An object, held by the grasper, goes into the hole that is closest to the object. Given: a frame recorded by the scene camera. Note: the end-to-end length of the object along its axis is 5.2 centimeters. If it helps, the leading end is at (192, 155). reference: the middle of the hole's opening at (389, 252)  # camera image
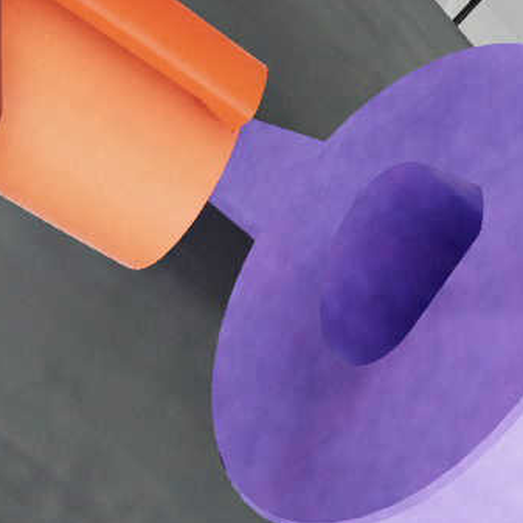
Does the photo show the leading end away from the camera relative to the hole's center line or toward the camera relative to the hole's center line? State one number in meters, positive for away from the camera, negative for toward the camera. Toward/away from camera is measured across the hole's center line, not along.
-0.005

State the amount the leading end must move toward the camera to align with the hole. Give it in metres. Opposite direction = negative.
-0.005

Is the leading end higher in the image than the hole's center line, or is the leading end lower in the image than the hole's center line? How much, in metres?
Lower, 0.003 m

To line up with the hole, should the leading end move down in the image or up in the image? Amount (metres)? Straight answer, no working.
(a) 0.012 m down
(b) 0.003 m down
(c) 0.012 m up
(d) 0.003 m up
d

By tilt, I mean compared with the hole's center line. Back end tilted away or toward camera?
away

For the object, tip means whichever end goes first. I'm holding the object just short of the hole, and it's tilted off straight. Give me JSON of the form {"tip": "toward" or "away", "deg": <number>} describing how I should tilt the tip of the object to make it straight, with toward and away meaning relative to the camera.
{"tip": "away", "deg": 3}

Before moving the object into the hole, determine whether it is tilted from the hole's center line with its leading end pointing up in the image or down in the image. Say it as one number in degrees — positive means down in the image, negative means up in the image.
-2

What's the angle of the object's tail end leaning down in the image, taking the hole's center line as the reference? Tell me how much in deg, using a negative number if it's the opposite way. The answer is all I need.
2
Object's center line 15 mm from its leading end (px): (45, 59)
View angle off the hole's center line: 55°
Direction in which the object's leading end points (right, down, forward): [0.70, 0.56, 0.45]
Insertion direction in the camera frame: [0.66, 0.58, 0.48]
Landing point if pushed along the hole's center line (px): (392, 295)
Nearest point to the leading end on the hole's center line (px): (199, 114)
